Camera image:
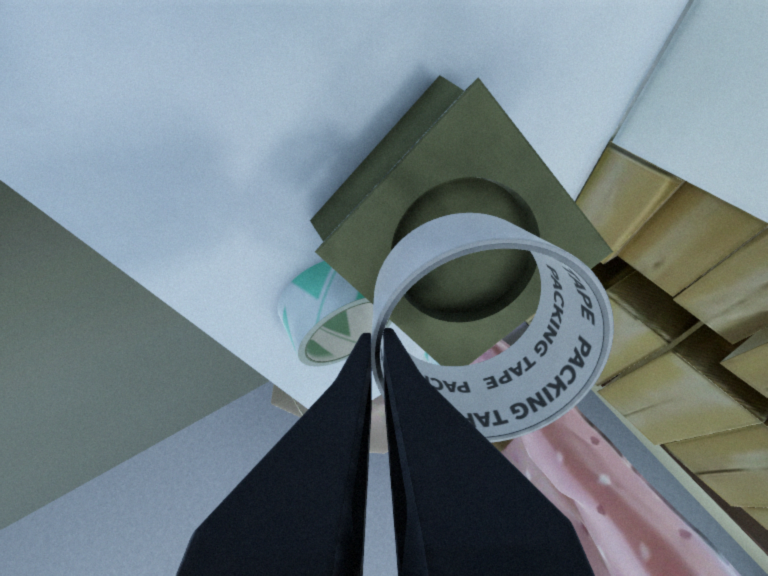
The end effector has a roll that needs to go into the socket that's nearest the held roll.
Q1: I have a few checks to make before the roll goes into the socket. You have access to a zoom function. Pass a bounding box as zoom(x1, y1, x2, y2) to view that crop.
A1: zoom(290, 100, 640, 450)
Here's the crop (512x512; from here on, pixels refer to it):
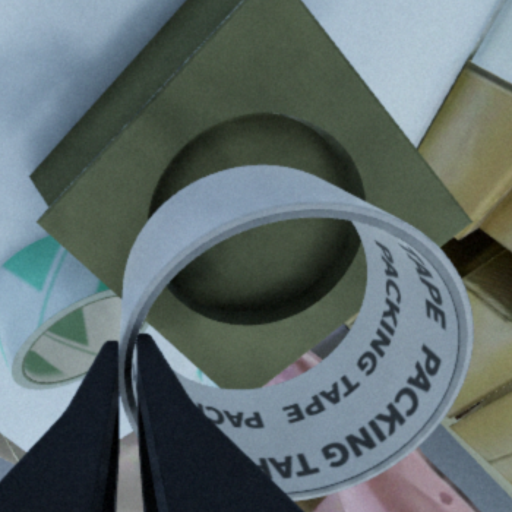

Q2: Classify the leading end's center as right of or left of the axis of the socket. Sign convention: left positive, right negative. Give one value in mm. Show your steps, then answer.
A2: Leading end at (248, 292), socket at (255, 227)
Gap along the axis ≈ 33.6 mm
Pushed straight in, it lands at (229, 260)
Its miss has a component of 23.4 px left
Scale that way ≈ 2.55 px/mm
Offset = 23.4 / 2.55 = 9.2 mm
Answer: 9.2

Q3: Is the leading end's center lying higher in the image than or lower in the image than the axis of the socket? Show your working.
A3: Leading end at (248, 292), socket at (255, 227)
Gap along the axis ≈ 33.6 mm
Pushed straight in, it lands at (229, 260)
Its miss has a component of 32.6 px down in the image
Scale that way ≈ 2.46 px/mm
Offset = 32.6 / 2.46 = 13.3 mm
Answer: lower

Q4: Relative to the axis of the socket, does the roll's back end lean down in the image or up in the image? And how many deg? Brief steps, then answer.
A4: Leading end at (248, 292)
30 mm back along its center line: (274, 339)
If it were straight, that would be at (274, 335)
The difference has a component of 3.6 px down in the image
At about 3.34 px/mm, that's 3.6 / 3.34 = 1.1 mm
Its back end leans asin(1.1 / 30) = 2° that way, so its leading end points up in the image
Answer: down, 2 degrees

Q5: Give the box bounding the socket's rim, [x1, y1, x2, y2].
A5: [147, 112, 365, 325]

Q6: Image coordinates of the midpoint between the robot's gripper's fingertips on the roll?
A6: (127, 357)

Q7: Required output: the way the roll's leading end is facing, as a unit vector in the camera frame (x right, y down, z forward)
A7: [0.00, -0.38, 0.92]

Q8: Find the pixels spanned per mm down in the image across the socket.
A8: 2.5

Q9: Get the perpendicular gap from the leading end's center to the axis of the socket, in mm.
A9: 16.1 mm
